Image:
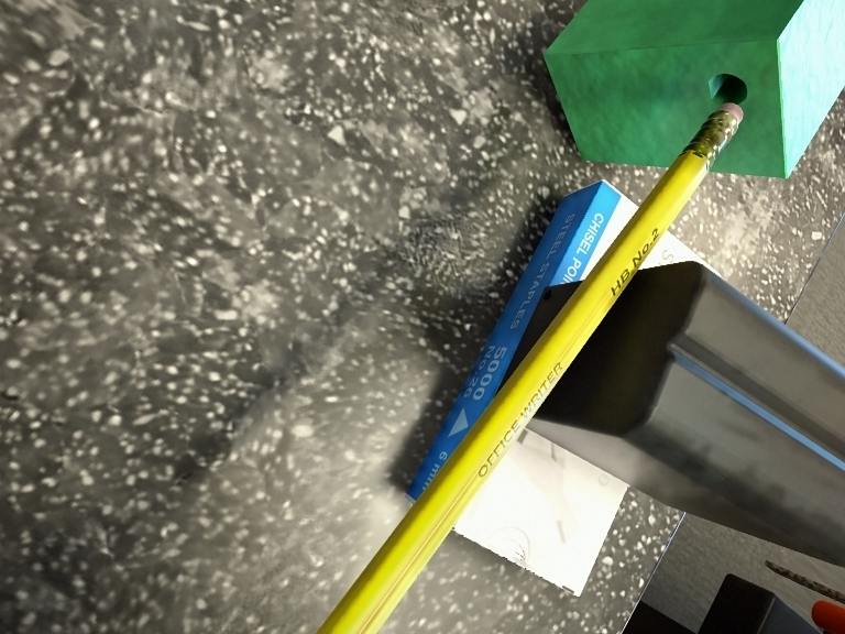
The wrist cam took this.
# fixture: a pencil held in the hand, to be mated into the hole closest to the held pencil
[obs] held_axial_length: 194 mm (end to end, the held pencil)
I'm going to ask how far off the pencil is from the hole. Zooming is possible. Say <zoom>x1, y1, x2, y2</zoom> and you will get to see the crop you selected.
<zoom>610, 30, 810, 230</zoom>
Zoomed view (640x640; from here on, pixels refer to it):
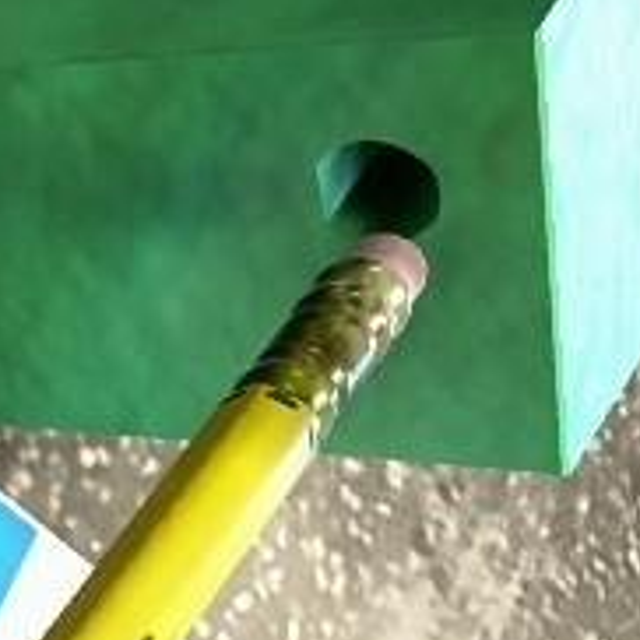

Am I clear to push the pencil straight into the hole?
Not yet. Tilt the pencil's tail end 5.3° away from the camera, pivoting on its leading end. Move the pencil 3.8 mm left. Then slide it straight in.
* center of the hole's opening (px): [373, 194]
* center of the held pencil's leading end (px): [387, 264]
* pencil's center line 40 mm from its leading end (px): [133, 607]
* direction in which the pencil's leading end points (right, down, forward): [0.62, -0.71, 0.33]
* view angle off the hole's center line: 43.2°
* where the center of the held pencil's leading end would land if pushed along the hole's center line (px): [418, 219]
